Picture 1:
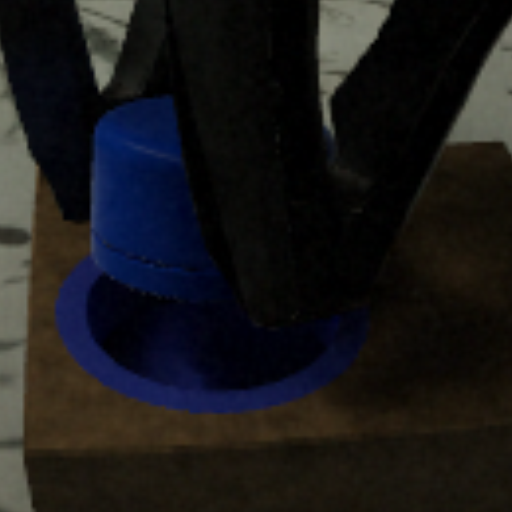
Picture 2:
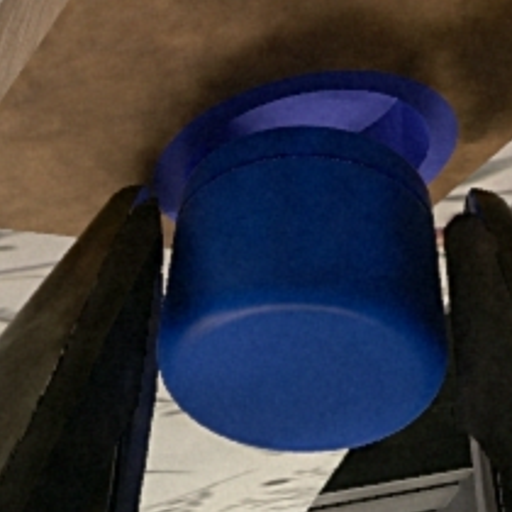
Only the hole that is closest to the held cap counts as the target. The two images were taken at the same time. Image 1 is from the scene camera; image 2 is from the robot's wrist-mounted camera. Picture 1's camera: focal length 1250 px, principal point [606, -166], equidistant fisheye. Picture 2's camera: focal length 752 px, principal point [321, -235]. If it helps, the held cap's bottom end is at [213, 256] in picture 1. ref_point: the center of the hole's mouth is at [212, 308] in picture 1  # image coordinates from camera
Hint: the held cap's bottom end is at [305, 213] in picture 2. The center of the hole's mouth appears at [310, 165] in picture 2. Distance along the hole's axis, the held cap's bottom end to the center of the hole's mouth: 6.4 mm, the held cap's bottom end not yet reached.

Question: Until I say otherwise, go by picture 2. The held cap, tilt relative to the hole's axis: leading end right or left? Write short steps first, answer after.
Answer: Leading end at [305, 213]
10 mm back along its center line: [303, 302]
If it were straight, that would be at [320, 308]
The difference has a component of 15.4 px left
At about 9.33 px/mm, that's 15.4 / 9.33 = 1.7 mm
Its rear end leans asin(1.7 / 10) = 10° that way, so its leading end points right
Answer: Right
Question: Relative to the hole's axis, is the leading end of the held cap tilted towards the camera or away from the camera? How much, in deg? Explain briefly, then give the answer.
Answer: If it were straight, the held cap would be seen about 65° from end-on
It's seen about 55° from end-on
Its rear end leans 65 - 55 = 10° towards the camera, so its leading end points away from the camera
Answer: Away, 10°
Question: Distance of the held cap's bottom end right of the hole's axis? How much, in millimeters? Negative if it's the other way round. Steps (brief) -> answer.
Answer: Leading end at [305, 213], hole at [310, 165]
Gap along the axis ≈ 6.4 mm
Pushed straight in, it lands at [297, 161]
Its miss has a component of 11.4 px left
Scale that way ≈ 7.9 px/mm
Offset = 11.4 / 7.9 = 1.4 mm
Answer: -1.4
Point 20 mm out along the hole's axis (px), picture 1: [209, 173]
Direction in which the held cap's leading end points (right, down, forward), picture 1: [-0.08, 1.00, 0.01]
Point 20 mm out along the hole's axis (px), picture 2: [341, 350]
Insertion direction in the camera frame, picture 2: [-0.18, -0.55, 0.81]
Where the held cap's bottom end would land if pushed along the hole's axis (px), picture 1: [214, 297]
